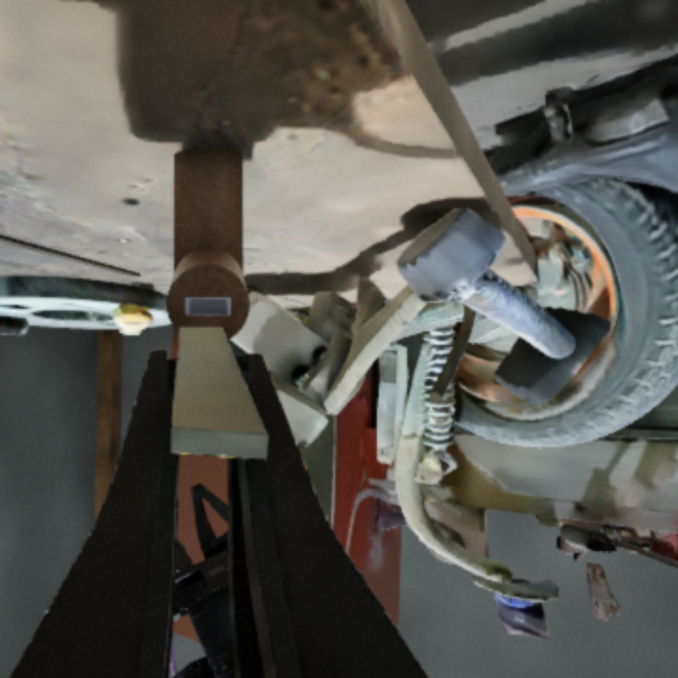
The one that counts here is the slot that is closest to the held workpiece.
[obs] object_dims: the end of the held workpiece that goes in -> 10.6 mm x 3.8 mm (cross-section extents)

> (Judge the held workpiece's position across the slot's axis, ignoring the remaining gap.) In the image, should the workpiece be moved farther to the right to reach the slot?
Yes
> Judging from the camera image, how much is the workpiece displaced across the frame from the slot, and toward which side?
1.5 mm toward the left
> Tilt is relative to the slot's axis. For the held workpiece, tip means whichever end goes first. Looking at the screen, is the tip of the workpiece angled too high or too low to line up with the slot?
Too low
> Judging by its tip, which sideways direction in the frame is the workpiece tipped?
Left
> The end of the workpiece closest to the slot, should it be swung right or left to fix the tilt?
It should be swung right.
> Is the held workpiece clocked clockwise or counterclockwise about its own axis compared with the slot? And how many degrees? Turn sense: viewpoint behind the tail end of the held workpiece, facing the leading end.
0.8° clockwise
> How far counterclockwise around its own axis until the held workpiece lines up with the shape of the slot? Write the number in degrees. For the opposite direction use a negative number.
0.8
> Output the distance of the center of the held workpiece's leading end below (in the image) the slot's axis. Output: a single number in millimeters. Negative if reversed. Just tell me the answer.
-3.2
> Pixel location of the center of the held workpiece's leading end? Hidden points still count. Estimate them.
(200, 335)
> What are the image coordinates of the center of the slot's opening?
(208, 306)
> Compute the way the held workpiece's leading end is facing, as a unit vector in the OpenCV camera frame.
[-0.05, -0.29, 0.96]
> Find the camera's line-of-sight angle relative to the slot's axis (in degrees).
14.7
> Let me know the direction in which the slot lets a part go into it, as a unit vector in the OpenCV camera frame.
[0.01, -0.33, 0.95]
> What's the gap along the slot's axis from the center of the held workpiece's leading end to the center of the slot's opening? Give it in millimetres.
Unclear from nearly end-on: about 28 to 44 mm. A side view would settle it.
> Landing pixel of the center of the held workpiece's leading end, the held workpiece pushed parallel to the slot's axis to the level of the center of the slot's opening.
(202, 295)
